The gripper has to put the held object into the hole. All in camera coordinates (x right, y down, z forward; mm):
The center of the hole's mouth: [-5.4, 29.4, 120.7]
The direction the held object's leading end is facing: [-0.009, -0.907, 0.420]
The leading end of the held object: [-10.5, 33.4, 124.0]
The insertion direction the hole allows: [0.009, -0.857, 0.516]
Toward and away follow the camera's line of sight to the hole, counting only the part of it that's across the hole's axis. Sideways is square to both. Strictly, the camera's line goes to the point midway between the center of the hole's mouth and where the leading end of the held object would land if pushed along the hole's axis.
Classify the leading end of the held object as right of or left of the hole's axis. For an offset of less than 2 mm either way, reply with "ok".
left

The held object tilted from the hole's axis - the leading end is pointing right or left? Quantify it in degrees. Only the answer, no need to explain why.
left, 1 deg

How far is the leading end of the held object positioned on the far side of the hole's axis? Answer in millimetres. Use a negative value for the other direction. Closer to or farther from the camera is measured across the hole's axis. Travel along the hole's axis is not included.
5

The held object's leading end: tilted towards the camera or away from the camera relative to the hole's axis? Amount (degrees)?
towards, 6 deg
